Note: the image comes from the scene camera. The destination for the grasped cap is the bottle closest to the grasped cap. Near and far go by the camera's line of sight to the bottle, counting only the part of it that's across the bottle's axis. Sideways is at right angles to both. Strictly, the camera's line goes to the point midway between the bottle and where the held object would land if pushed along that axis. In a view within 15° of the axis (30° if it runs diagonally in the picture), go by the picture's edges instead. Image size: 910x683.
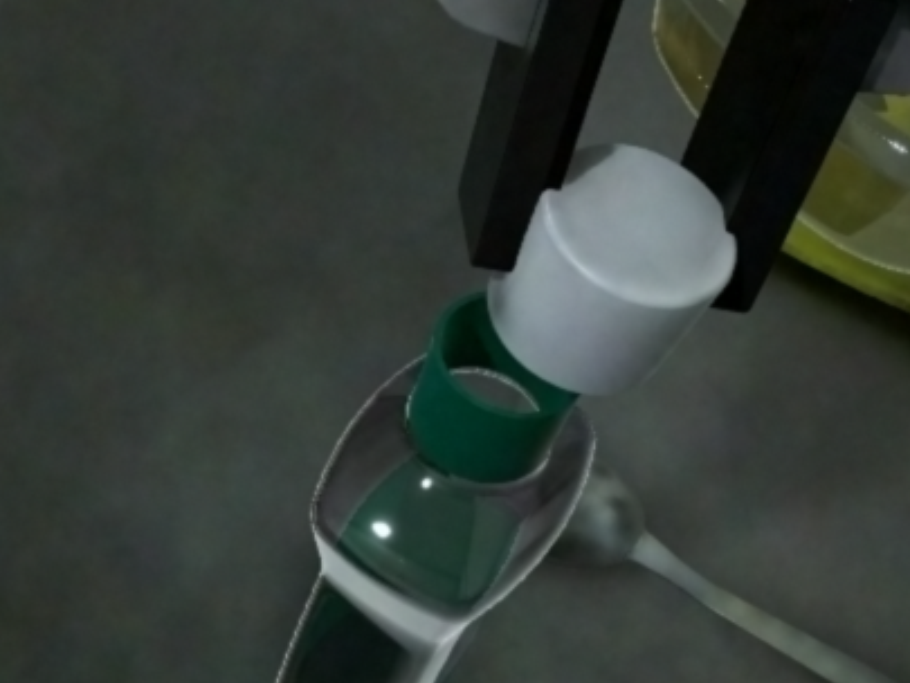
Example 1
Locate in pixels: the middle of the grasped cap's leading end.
[576, 315]

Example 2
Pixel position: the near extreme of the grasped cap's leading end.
[546, 382]

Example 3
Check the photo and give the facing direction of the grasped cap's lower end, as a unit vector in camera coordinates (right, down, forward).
[-0.22, 0.48, 0.85]

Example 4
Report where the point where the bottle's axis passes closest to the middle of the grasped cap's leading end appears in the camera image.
[525, 321]

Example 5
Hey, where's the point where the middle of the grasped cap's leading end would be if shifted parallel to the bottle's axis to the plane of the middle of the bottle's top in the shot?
[561, 346]

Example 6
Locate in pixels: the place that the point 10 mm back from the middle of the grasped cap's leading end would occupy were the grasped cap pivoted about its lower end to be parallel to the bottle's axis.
[604, 261]

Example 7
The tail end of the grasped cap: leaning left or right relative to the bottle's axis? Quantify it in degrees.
right, 5 degrees

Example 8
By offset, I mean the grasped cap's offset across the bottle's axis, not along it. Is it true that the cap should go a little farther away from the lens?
No

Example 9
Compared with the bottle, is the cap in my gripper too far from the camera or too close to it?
It's too far from the camera.

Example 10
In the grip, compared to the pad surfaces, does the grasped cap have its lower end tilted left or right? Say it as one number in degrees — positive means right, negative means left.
-2

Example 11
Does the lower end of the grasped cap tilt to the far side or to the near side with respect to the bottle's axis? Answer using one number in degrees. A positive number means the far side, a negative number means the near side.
0

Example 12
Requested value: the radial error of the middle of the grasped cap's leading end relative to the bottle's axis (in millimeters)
6.8 mm
